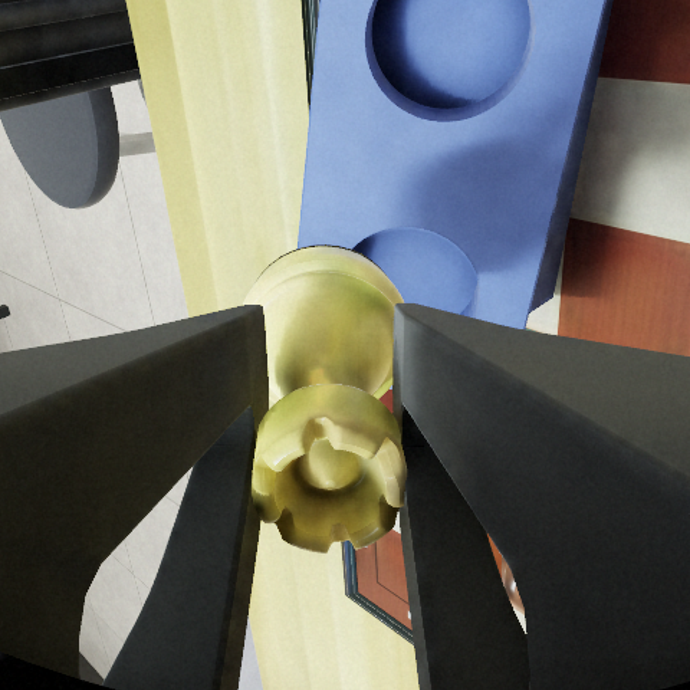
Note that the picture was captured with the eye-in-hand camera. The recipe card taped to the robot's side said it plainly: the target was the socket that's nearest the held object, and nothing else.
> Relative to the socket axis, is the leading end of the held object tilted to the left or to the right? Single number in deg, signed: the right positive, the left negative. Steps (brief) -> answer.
Leading end at (322, 315)
30 mm back along its center line: (327, 429)
If it were straight, that would be at (282, 425)
The difference has a component of 44.4 px to the right
At about 8.45 px/mm, that's 44.4 / 8.45 = 5.3 mm
Its tail end leans asin(5.3 / 30) = 10° that way, so its leading end points to the left
Final answer: -10

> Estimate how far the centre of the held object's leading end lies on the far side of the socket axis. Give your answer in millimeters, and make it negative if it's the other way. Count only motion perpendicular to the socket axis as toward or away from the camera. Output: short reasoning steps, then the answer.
Leading end at (322, 315), socket at (405, 294)
Gap along the axis ≈ 35.9 mm
Pushed straight in, it lands at (351, 234)
Its miss has a component of 46.7 px nearer to the camera
Scale that way ≈ 4.71 px/mm
Offset = 46.7 / 4.71 = 9.9 mm
Final answer: -9.9

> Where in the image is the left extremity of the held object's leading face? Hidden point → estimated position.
(246, 302)

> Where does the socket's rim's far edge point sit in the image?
(389, 355)

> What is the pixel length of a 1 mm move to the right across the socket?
5.1

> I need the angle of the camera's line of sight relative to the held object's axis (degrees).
27

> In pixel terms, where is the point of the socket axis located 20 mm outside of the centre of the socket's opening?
(398, 342)

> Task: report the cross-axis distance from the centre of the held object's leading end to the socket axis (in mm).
16.4
